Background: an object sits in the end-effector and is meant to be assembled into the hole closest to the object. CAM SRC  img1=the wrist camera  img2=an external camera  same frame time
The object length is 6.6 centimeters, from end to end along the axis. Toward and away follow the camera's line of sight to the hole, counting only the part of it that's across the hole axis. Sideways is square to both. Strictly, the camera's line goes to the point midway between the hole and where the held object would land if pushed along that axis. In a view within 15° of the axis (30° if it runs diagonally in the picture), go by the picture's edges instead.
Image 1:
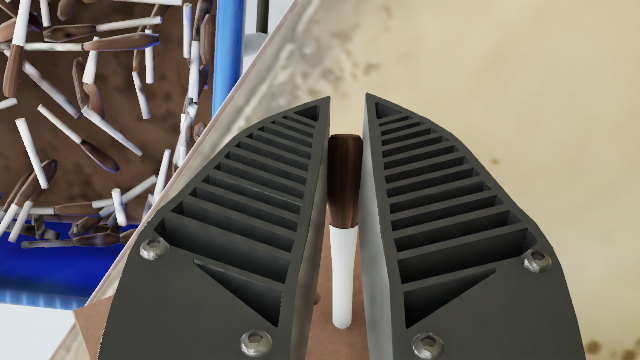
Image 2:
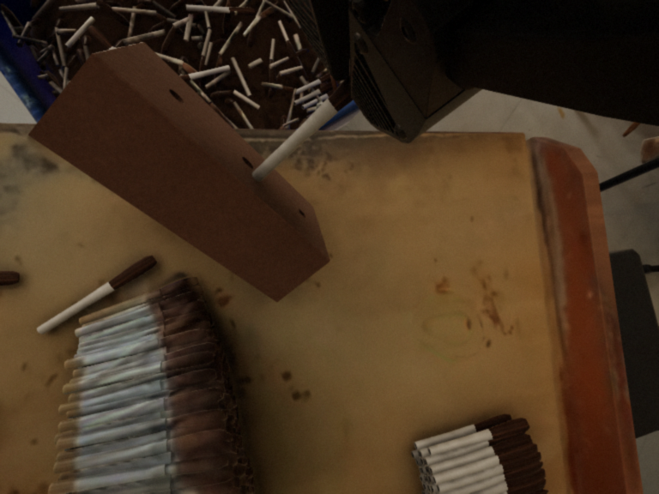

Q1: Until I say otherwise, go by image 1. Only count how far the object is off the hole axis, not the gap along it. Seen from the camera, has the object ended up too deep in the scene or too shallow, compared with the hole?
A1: Too shallow
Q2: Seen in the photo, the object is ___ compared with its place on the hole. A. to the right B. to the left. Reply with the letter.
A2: A
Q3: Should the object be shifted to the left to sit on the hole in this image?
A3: Yes
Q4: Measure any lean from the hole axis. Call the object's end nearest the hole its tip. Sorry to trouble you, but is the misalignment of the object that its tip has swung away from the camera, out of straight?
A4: Yes
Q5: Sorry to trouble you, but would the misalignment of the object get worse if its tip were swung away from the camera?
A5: Yes
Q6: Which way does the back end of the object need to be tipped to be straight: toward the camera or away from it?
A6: The back end needs to be tipped away from the camera.
